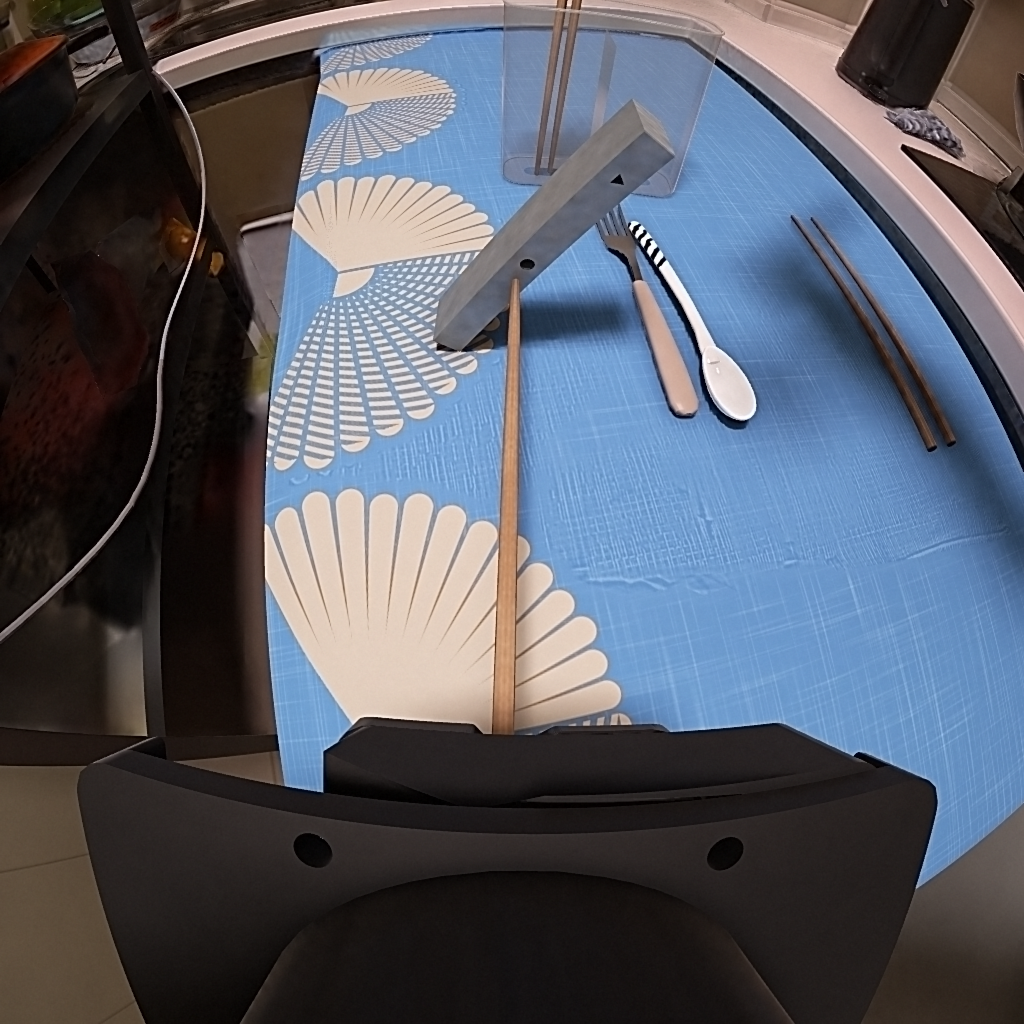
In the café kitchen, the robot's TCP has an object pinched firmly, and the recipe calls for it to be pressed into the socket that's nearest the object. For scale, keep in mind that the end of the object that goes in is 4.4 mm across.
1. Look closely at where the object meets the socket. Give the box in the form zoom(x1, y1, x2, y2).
zoom(460, 230, 560, 330)
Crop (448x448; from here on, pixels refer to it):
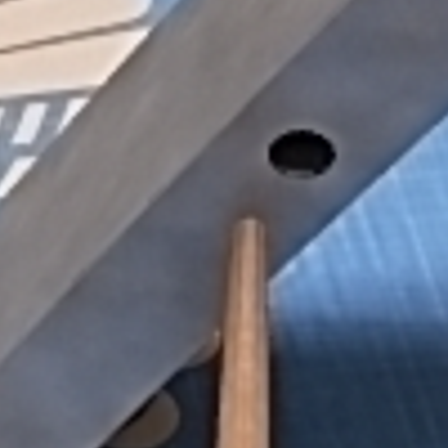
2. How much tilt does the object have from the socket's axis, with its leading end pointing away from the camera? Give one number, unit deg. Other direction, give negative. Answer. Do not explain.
5
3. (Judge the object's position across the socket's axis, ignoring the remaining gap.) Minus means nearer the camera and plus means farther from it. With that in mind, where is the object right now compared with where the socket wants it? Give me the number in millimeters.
+10.1 mm
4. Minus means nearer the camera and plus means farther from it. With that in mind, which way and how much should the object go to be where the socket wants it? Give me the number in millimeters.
-10.1 mm
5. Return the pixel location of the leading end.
(249, 226)
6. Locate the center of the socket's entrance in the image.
(301, 154)
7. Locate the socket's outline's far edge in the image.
(301, 179)
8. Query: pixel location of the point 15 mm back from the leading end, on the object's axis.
(247, 317)
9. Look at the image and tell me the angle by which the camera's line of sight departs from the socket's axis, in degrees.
41
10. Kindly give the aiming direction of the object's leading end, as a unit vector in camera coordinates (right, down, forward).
[0.02, -0.89, 0.45]
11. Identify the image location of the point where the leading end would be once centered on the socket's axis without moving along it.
(301, 156)
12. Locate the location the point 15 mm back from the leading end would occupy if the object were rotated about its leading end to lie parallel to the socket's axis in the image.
(246, 325)
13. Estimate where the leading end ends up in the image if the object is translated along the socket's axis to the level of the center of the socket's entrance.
(249, 225)
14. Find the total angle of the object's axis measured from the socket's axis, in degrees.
5
